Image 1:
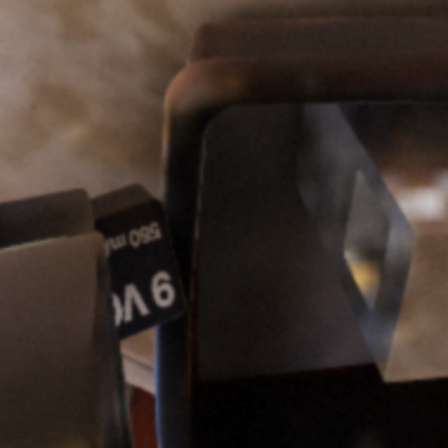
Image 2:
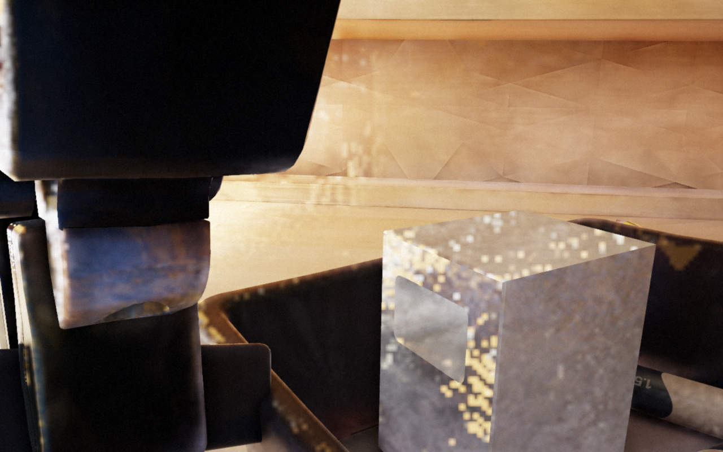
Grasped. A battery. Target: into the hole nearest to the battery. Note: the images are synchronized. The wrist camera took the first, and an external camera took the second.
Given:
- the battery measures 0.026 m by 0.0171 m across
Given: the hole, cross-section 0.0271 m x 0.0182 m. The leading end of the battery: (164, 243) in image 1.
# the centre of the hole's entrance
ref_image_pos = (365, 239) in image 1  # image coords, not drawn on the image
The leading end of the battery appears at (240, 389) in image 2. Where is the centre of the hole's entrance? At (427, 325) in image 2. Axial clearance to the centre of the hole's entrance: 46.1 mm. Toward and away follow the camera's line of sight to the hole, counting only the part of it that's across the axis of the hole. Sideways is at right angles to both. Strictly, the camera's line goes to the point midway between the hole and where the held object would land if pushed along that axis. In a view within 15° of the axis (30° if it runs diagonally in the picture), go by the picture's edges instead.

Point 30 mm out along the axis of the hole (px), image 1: (237, 248)
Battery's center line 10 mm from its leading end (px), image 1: (122, 259)
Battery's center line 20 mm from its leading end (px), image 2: (135, 398)
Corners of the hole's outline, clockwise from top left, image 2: (395, 272), (468, 310), (463, 386), (393, 338)
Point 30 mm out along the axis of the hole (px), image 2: (314, 356)
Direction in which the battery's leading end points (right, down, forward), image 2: [0.76, 0.12, 0.64]
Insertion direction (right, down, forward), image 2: [0.85, -0.12, 0.51]
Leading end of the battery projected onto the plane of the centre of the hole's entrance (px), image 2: (426, 336)
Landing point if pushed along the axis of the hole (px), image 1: (360, 229)
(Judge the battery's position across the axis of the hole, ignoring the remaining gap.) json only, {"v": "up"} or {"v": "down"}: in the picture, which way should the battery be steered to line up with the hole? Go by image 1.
{"v": "down"}
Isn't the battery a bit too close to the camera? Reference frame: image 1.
No
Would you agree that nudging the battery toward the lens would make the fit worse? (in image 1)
No
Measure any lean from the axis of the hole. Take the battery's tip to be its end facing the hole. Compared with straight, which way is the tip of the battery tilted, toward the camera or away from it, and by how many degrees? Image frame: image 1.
Away from the camera, 6.7°
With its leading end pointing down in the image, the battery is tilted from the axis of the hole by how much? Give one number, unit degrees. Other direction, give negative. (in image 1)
-15.1
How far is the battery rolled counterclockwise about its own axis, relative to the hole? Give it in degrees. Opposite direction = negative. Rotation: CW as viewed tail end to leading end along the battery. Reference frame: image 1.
24.4
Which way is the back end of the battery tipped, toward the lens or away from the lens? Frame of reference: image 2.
Toward the lens
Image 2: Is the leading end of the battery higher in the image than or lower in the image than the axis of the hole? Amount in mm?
2.2 mm lower
